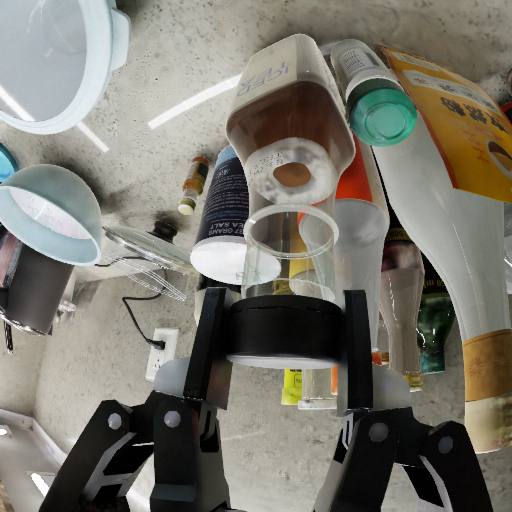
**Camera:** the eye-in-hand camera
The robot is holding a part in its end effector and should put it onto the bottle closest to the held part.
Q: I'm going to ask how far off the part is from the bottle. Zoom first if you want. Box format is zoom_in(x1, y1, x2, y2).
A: zoom_in(220, 240, 370, 390)
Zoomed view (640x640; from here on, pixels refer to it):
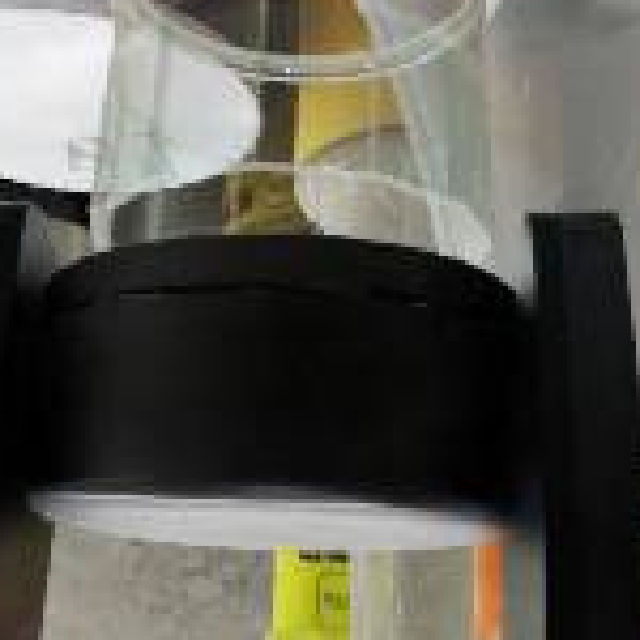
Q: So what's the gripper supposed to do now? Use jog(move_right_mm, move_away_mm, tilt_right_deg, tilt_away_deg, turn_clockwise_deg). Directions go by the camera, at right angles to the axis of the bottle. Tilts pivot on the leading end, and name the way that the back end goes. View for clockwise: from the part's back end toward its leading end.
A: jog(0.1, -0.1, -1, 0, 0)
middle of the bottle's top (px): (288, 247)
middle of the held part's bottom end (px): (282, 313)
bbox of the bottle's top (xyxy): [89, 161, 493, 308]
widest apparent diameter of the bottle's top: 404 px
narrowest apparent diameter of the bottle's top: 144 px
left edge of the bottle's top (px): (86, 235)
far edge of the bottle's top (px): (284, 308)
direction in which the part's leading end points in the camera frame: [0.09, -0.87, 0.49]
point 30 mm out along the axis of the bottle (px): (263, 606)
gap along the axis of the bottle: 5.8 mm
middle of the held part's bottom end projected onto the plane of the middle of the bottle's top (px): (286, 247)
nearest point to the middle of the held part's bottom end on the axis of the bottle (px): (284, 313)
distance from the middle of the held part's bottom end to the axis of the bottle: 0.2 mm
